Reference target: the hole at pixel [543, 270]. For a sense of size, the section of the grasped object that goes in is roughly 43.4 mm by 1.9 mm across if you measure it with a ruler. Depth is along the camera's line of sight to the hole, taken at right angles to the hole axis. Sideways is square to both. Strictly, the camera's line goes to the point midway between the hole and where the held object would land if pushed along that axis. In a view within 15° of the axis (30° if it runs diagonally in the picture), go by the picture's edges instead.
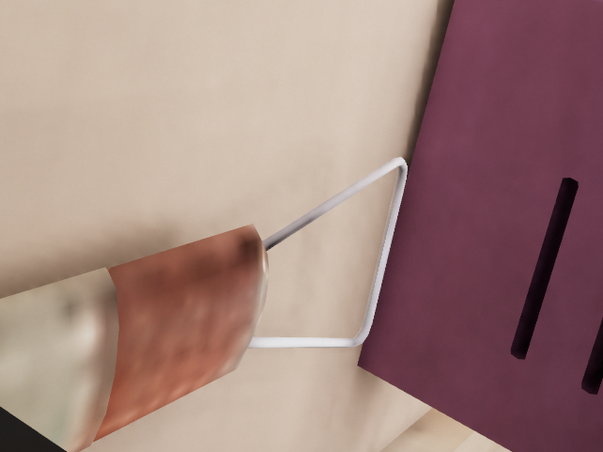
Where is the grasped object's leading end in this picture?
[386, 249]
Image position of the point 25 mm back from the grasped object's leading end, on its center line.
[324, 276]
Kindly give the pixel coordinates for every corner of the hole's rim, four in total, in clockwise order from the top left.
[563, 175], [580, 180], [524, 362], [508, 354]
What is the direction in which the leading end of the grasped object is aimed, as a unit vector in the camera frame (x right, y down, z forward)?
[0.67, -0.05, 0.74]
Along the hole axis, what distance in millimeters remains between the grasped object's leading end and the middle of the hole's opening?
34.5 mm
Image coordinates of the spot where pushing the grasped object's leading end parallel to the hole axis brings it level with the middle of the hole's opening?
[449, 225]
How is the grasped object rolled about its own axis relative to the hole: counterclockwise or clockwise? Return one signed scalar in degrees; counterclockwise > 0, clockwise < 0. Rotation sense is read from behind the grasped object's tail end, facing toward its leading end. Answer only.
1
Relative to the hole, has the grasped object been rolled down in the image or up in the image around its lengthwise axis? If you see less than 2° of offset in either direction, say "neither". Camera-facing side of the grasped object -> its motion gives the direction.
neither
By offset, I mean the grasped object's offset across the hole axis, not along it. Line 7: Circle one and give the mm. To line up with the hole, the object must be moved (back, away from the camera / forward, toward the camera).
Forward, toward the camera, 14.6 mm
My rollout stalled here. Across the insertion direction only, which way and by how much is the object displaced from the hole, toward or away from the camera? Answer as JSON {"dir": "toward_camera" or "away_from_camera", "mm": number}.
{"dir": "away_from_camera", "mm": 14.6}
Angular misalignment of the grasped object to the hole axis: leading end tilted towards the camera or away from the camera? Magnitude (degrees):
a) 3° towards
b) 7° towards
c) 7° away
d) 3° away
a
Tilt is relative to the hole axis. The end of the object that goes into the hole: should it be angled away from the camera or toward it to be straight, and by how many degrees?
Away from the camera, 3°
